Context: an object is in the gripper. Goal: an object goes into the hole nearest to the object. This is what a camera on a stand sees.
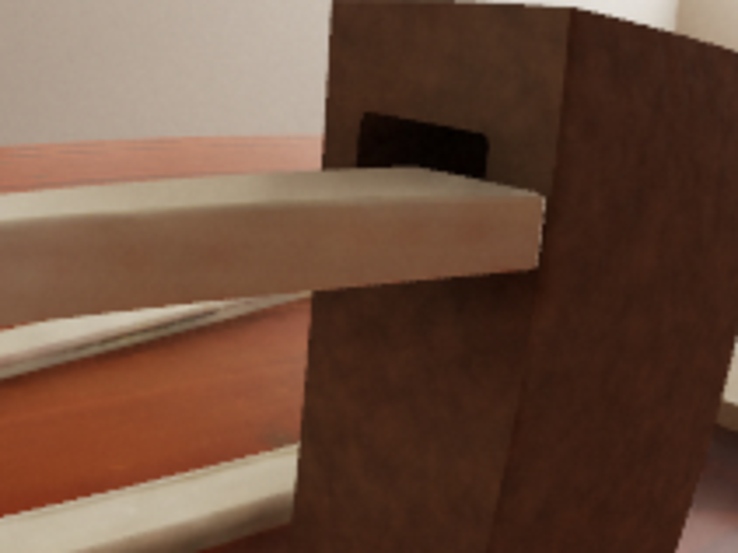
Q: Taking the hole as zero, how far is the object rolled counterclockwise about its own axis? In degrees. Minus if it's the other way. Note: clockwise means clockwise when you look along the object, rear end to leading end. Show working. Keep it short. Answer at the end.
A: Across its leading end, its midline runs from [474, 250] to [481, 178]
Matched to the hole, that would run from [473, 249] to [482, 178]
So it's rolled about 2° counterclockwise
Answer: +2
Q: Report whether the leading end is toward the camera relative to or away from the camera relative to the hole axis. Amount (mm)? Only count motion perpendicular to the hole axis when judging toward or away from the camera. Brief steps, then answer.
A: Leading end at [478, 214], hole at [415, 164]
Gap along the axis ≈ 0.3 mm
Pushed straight in, it lands at [480, 214]
Its miss has a component of 61.9 px toward the camera
Scale that way ≈ 7.62 px/mm
Offset = 61.9 / 7.62 = 8.1 mm
Answer: toward, 8.1 mm
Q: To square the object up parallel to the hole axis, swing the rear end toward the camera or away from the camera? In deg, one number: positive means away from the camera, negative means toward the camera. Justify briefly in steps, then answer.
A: Leading end at [478, 214]
30 mm back along its center line: [158, 231]
If it were straight, that would be at [169, 236]
The difference has a component of 11.3 px away from the camera
At about 6.3 px/mm, that's 11.3 / 6.3 = 1.8 mm
Its rear end leans asin(1.8 / 30) = 3° that way, so its leading end points toward the camera
Answer: -3
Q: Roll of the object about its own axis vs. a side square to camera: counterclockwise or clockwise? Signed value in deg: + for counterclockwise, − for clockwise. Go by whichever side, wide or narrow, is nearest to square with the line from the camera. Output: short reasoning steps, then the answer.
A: Across its leading end, its midline runs from [474, 250] to [481, 178]
Square to the camera, that would run from [479, 250] to [475, 177]
So it's rolled about 12° clockwise
Answer: -12
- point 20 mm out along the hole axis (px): [235, 169]
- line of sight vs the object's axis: 47°
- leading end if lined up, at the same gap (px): [413, 164]
